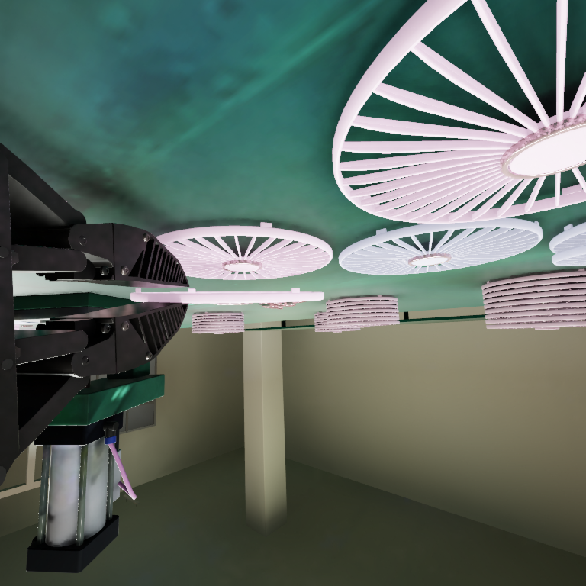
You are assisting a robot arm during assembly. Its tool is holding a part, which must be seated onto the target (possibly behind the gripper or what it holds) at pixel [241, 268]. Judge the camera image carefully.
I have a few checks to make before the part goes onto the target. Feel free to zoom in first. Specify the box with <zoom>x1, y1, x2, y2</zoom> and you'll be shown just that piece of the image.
<zoom>100, 190, 320, 410</zoom>
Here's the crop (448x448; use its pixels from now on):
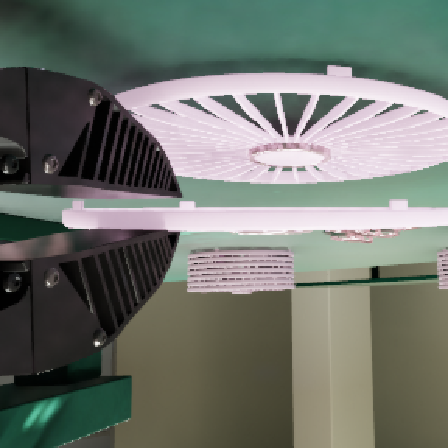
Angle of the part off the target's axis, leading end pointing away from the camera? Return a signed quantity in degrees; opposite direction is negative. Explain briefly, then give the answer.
If it were straight, the part would be seen about 81° from end-on
It's seen about 90° from end-on
Its rear end leans 90 - 81 = 9° further from the camera, so its leading end points nearer to the camera
Answer: -9
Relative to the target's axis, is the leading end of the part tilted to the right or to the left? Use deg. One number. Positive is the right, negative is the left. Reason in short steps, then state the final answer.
Leading end at (271,200)
10 mm back along its center line: (271,226)
If it were straight, that would be at (271,226)
The difference has a component of 0.2 px to the left
At about 2.67 px/mm, that's 0.2 / 2.67 = 0.1 mm
Its rear end leans asin(0.1 / 10) = 1° that way, so its leading end points to the right
Answer: 1
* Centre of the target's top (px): (289,160)
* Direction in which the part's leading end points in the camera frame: [0.00, -1.00, -0.01]
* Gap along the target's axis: 15.4 mm
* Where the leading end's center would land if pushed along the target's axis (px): (270,161)
